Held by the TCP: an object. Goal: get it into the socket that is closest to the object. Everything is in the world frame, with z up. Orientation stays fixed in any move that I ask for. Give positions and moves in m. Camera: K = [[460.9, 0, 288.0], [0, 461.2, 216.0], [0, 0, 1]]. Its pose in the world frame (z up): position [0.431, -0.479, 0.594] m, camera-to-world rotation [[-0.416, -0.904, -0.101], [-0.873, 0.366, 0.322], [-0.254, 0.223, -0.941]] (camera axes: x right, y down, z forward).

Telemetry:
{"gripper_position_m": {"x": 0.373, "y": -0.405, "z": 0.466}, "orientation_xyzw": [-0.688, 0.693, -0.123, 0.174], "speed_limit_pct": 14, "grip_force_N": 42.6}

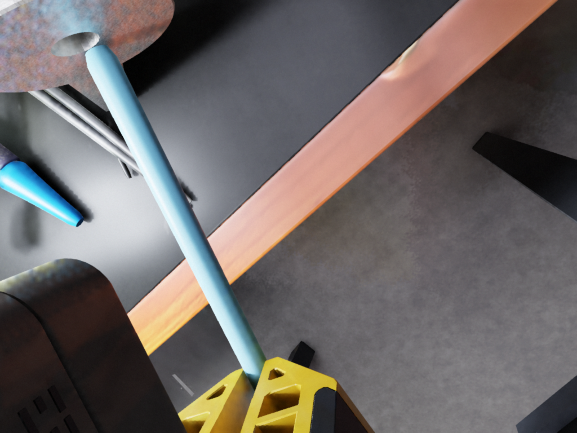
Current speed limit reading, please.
14%
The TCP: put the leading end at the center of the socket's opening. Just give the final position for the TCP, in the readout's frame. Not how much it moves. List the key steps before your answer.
Now at {"x": 0.373, "y": -0.405, "z": 0.466}
Move by {"x": 0.001, "y": 0.000, "z": 0.008}
x: 0.373 + 0.001 = 0.374
y: -0.405 + 0.000 = -0.405
z: 0.466 + 0.008 = 0.474
Answer: {"x": 0.374, "y": -0.405, "z": 0.474}
